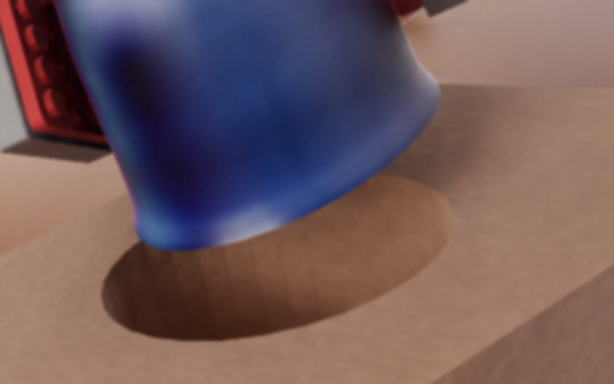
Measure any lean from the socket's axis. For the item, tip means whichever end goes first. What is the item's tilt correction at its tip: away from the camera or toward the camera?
The tip needs 4° toward the camera.
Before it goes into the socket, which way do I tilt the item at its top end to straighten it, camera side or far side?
Far side
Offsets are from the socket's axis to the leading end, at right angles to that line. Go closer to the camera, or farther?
Closer.
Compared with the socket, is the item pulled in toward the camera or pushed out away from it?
Pushed out
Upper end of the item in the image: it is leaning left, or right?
left
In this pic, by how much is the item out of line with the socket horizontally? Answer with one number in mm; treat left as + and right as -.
-3.4 mm
